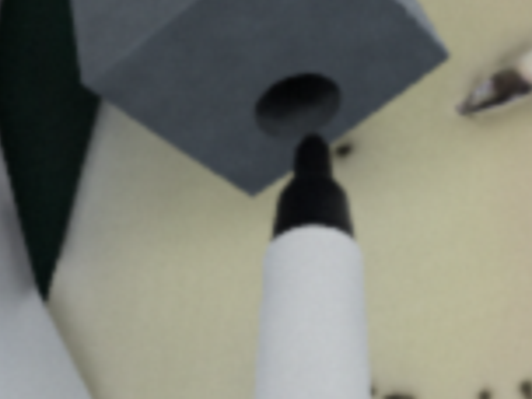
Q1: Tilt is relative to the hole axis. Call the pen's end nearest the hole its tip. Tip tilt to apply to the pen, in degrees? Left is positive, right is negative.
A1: +13°
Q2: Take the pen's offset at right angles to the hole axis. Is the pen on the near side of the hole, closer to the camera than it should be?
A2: Yes
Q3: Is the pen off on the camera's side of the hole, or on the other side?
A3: the camera's side
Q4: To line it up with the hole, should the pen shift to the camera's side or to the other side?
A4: the other side
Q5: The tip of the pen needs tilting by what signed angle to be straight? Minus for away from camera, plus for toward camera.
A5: +11°
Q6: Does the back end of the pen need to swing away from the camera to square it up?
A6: Yes
